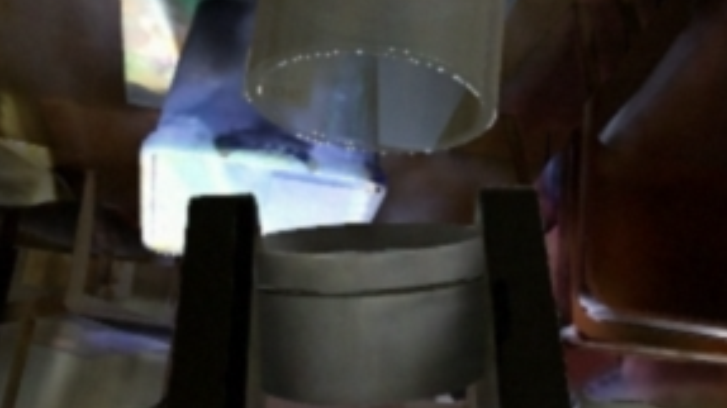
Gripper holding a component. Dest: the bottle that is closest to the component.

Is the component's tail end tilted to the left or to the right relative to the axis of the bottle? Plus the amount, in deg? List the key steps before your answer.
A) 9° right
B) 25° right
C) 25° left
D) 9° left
Leading end at (366, 236)
10 mm back along its center line: (370, 327)
If it were straight, that would be at (356, 326)
The difference has a component of 14.6 px to the right
At about 9.41 px/mm, that's 14.6 / 9.41 = 1.6 mm
Its tail end leans asin(1.6 / 10) = 9° that way, so its leading end points to the left
Final answer: A
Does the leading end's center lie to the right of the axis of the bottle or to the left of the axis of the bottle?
Right
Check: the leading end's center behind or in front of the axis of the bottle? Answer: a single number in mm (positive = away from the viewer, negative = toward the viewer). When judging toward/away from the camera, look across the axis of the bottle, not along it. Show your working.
Leading end at (366, 236), bottle at (370, 105)
Gap along the axis ≈ 10.4 mm
Pushed straight on, it lands at (376, 147)
Its miss has a component of 41.1 px away from the viewer
Scale that way ≈ 3.75 px/mm
Offset = 41.1 / 3.75 = 11.0 mm
Final answer: 11.0
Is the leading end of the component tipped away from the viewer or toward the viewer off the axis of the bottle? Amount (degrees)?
Toward, 26°
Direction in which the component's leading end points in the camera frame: [-0.04, -1.00, -0.05]
